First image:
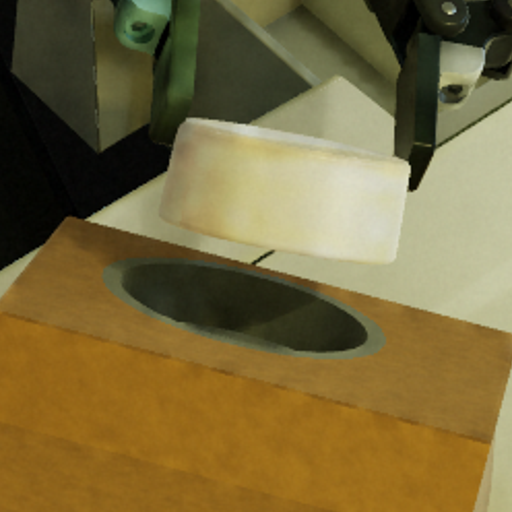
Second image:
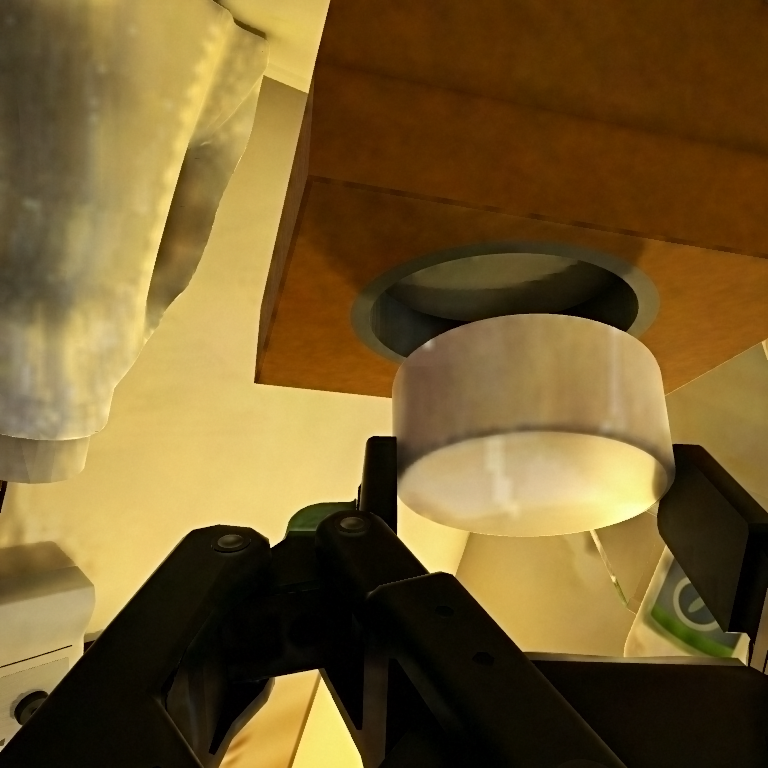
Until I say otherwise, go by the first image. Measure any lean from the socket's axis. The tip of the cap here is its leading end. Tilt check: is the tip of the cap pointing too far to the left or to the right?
right
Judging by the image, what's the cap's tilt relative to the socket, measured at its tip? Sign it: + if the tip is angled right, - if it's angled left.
2.7°
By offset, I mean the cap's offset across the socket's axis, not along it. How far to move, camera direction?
2.7 mm toward the camera.
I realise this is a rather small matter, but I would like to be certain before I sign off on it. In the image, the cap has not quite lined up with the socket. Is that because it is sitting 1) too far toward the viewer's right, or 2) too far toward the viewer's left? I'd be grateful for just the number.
1
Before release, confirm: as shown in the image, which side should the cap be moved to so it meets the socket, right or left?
Left
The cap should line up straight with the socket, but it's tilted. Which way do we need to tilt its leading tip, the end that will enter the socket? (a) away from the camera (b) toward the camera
a
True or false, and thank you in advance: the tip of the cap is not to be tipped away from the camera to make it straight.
False
